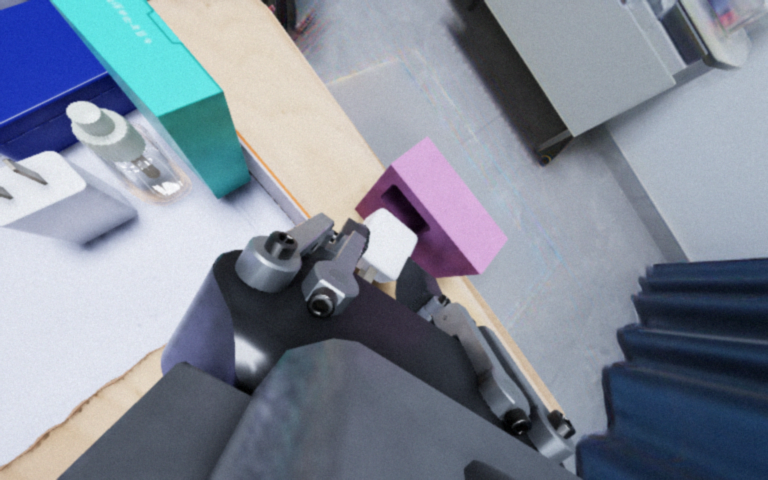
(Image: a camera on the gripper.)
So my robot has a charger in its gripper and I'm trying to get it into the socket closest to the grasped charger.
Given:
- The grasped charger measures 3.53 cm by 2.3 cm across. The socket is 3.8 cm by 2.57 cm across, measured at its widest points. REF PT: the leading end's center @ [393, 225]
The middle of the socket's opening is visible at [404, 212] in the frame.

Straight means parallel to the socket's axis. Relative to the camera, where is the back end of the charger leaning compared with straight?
Toward the camera

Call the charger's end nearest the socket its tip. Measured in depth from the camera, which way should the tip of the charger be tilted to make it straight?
Toward the camera

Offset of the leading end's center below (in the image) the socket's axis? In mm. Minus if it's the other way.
1.6

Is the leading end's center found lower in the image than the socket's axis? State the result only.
Yes

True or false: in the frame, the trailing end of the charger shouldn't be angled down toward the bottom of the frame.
True

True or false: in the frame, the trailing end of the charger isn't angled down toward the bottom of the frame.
False

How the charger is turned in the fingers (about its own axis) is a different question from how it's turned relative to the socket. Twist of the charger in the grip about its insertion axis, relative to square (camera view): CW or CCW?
CW

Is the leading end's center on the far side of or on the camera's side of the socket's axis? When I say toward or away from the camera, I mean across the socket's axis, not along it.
Far side

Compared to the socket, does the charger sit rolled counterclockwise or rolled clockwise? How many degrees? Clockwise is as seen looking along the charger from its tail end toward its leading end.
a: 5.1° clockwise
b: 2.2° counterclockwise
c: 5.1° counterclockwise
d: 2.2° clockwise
a

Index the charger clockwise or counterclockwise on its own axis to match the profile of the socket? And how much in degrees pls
Counterclockwise, 5.1°

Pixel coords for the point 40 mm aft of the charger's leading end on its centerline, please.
[367, 272]

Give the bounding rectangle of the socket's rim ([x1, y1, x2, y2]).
[379, 182, 432, 237]

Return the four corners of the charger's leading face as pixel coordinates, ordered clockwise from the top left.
[369, 215], [384, 205], [419, 235], [401, 242]

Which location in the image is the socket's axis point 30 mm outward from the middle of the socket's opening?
[373, 240]

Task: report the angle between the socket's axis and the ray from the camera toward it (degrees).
58.7°

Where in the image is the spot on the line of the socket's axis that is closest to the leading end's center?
[397, 218]

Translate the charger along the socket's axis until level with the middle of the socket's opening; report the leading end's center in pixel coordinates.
[400, 219]
